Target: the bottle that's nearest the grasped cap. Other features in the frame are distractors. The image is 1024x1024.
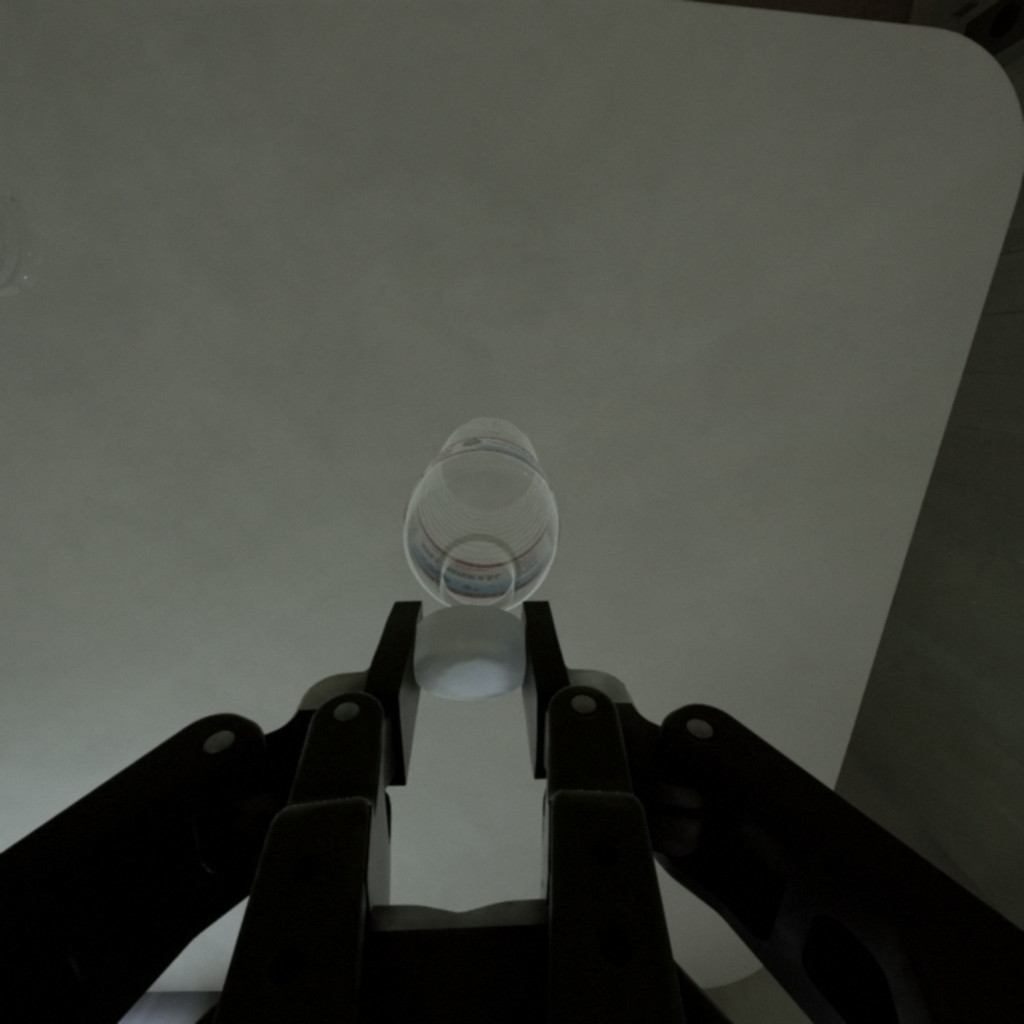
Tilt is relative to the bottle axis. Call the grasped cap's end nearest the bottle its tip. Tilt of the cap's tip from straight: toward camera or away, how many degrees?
Toward, 29°

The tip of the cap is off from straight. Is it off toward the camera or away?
toward

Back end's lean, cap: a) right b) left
a
